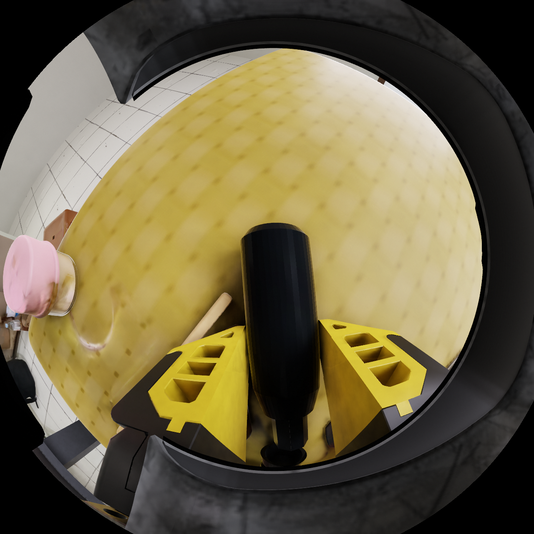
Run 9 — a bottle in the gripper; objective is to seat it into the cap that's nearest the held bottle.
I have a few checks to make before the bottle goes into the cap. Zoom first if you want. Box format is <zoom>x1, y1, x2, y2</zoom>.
<zoom>210, 310, 400, 500</zoom>
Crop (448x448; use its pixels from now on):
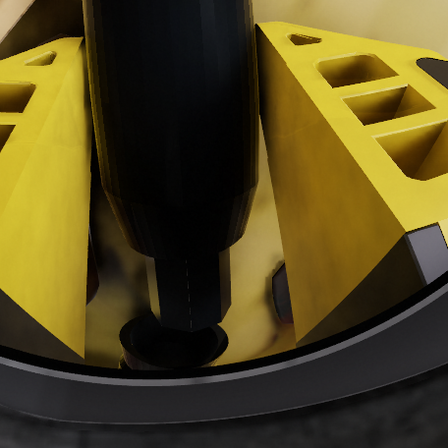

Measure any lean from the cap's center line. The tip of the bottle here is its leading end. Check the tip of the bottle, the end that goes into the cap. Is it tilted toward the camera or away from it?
Away from it

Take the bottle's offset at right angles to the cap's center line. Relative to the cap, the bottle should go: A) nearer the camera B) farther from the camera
A

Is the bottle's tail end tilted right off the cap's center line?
No

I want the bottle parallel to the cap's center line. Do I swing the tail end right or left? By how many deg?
11° right
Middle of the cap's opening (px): (174, 338)
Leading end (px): (191, 308)
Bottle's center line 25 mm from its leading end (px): (186, 226)
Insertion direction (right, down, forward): [-0.11, 0.98, -0.17]
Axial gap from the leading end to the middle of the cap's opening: 9.3 mm
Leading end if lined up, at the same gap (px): (180, 312)
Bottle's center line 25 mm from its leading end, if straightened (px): (207, 225)
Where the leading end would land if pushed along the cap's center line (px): (185, 334)
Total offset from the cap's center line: 3.4 mm
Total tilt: 11°
